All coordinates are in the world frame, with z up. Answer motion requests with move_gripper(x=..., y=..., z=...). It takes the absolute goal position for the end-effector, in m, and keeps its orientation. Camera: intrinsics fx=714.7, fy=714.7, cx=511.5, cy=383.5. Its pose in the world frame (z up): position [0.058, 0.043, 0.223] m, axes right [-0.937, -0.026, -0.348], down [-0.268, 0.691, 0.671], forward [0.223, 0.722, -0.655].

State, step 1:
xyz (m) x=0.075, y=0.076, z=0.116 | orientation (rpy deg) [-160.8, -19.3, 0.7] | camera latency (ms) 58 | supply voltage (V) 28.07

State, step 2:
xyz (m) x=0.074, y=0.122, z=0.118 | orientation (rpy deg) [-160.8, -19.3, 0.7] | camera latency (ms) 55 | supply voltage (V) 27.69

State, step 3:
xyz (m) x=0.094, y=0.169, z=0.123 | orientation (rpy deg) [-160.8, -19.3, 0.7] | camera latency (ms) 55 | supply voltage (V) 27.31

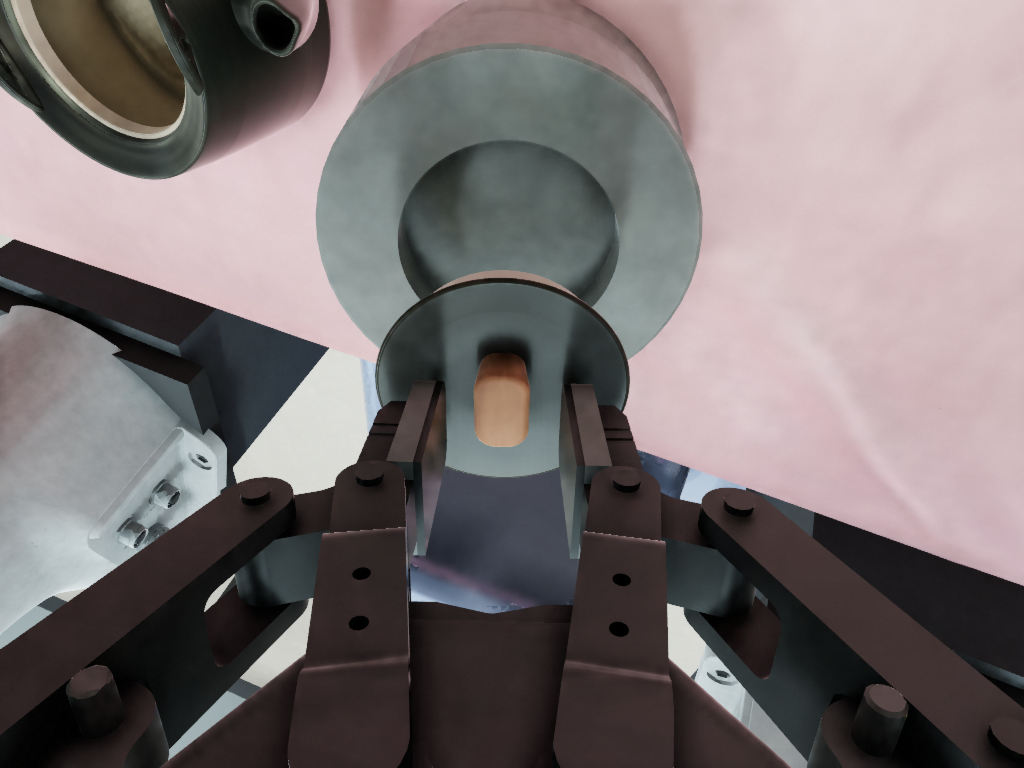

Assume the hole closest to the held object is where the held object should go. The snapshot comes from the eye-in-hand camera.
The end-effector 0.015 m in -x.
move_gripper(x=0.079, y=0.169, z=0.123)

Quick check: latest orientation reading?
[-160.8, -19.3, 0.7]

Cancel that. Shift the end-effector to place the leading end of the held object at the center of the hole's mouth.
move_gripper(x=0.105, y=0.161, z=0.091)
